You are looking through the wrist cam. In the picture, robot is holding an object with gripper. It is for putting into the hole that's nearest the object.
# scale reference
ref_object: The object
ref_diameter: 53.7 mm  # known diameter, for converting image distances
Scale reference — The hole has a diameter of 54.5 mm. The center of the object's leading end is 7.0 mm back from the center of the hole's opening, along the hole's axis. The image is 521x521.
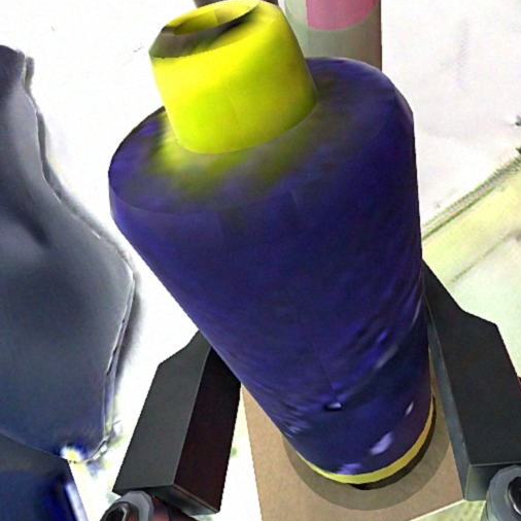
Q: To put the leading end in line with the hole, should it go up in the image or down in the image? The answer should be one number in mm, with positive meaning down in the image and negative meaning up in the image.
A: 0.7
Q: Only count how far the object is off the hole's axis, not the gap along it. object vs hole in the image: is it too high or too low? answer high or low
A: high
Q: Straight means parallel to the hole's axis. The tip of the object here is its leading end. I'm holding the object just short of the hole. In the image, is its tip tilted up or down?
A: Down
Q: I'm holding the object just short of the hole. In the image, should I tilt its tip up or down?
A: Up
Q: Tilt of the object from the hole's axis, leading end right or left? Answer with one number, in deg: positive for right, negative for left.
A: -6
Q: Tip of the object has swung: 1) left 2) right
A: 1
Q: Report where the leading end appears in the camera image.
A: (355, 398)
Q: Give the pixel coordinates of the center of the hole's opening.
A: (361, 405)
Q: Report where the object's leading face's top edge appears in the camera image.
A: (354, 333)
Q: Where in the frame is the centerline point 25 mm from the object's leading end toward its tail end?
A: (344, 367)
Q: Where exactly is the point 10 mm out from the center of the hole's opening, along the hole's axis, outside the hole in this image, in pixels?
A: (354, 398)
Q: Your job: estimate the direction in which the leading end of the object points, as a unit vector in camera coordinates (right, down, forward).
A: [0.20, 0.66, 0.72]
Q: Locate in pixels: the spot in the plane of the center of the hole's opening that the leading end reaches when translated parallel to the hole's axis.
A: (360, 403)
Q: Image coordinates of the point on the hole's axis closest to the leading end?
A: (356, 400)
